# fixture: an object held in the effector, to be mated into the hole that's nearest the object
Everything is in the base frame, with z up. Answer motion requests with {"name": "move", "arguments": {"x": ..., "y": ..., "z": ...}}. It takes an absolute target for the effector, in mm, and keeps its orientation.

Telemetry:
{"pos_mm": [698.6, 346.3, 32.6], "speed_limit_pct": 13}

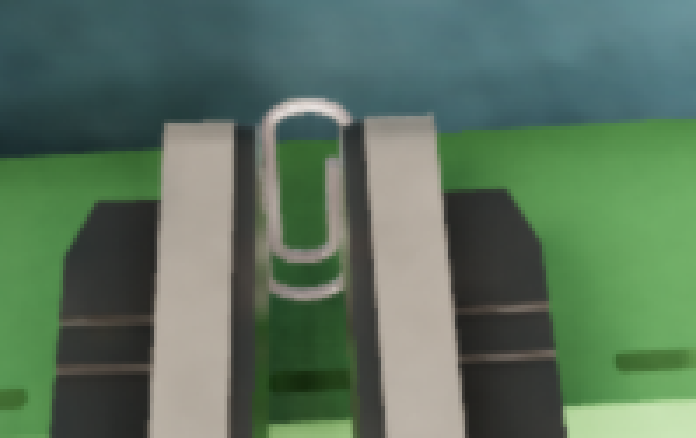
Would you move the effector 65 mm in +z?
{"name": "move", "arguments": {"x": 698.6, "y": 346.3, "z": 97.6}}
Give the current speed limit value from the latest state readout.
13%
